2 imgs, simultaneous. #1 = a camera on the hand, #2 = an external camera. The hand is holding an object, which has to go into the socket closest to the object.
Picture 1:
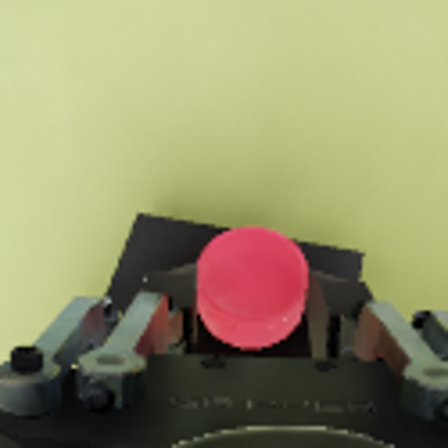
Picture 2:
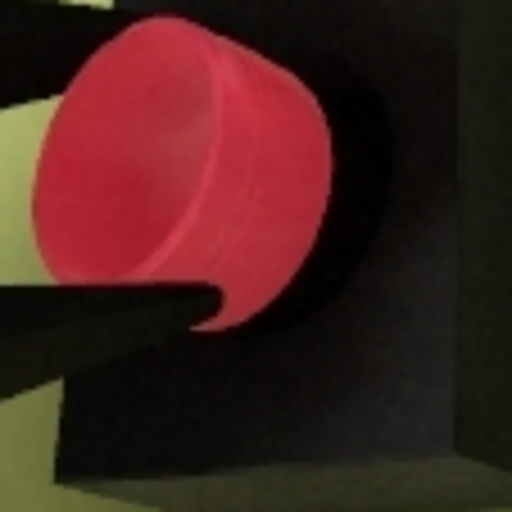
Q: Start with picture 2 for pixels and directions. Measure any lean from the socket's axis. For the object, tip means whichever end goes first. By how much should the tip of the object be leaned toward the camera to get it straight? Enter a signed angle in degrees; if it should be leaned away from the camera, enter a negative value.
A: -3°

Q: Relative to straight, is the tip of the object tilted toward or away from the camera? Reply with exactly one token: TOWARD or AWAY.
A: TOWARD

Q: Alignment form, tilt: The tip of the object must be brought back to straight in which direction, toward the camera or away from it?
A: The tip must be brought back 3° away from the camera.

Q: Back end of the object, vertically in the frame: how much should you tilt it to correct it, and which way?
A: 4°, up

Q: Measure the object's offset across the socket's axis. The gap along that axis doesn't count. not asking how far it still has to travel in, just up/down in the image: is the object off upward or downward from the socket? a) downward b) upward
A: a

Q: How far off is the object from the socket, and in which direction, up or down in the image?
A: 2.6 mm down

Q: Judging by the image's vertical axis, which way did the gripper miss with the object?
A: Down

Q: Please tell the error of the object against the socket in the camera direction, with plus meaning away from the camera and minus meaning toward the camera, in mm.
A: +1.9 mm

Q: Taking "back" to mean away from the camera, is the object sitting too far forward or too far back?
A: too far back
